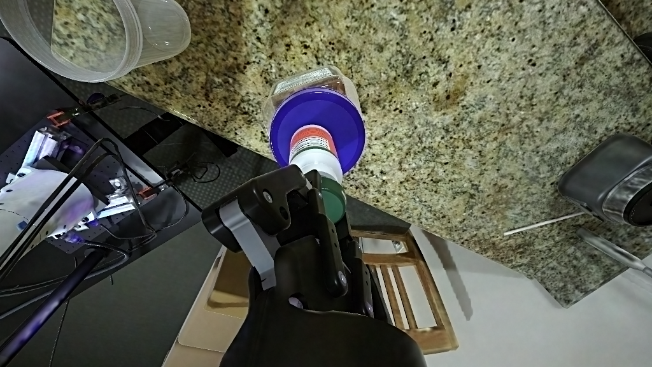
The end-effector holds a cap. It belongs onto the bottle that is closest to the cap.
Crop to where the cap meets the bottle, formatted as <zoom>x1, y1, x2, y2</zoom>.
<zoom>280, 130, 380, 230</zoom>
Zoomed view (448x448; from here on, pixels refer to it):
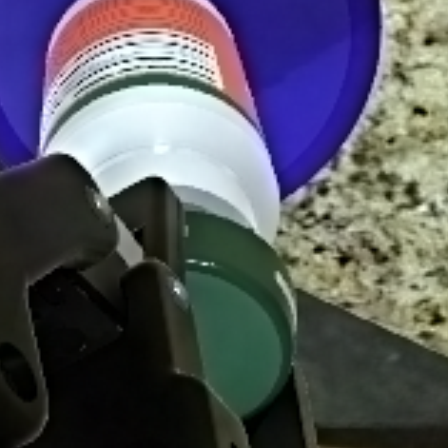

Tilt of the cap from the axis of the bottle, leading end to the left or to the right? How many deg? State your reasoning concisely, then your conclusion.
Leading end at (189, 301)
10 mm back along its center line: (183, 334)
If it were straight, that would be at (193, 333)
The difference has a component of 10.1 px to the left
At about 5.78 px/mm, that's 10.1 / 5.78 = 1.7 mm
Its tail end leans asin(1.7 / 10) = 10° that way, so its leading end points to the right
=> right, 10 degrees

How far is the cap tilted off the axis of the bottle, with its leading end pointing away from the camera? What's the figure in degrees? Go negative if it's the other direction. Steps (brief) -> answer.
If it were straight, the cap would be seen about 34° from end-on
It's seen about 36° from end-on
Its tail end leans 36 - 34 = 2° further from the camera, so its leading end points nearer to the camera
=> -2

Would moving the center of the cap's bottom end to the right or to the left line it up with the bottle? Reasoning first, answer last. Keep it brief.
Leading end at (189, 301), bottle at (164, 272)
Gap along the axis ≈ 10.3 mm
Pushed straight on, it lands at (185, 271)
Its miss has a component of 20.5 px to the right
Scale that way ≈ 5.32 px/mm
Offset = 20.5 / 5.32 = 3.9 mm
=> left

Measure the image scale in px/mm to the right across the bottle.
5.3
